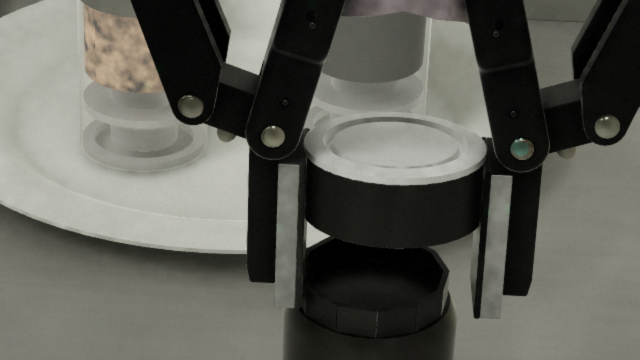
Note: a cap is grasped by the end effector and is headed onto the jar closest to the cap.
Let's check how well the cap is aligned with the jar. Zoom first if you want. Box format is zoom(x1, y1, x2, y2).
zoom(210, 40, 530, 360)
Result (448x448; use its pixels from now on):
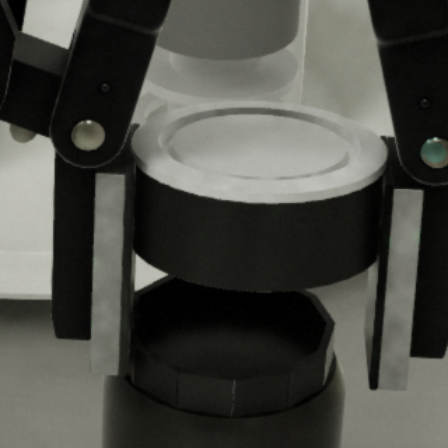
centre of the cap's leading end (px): [254, 239]
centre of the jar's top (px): [227, 321]
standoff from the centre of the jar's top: 15.9 mm
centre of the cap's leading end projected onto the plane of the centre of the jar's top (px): [249, 323]
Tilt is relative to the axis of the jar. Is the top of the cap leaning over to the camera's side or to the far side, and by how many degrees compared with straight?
To the far side, 6 degrees.
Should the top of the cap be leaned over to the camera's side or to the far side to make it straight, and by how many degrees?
To the camera's side, 6 degrees.
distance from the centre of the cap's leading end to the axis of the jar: 3.6 mm
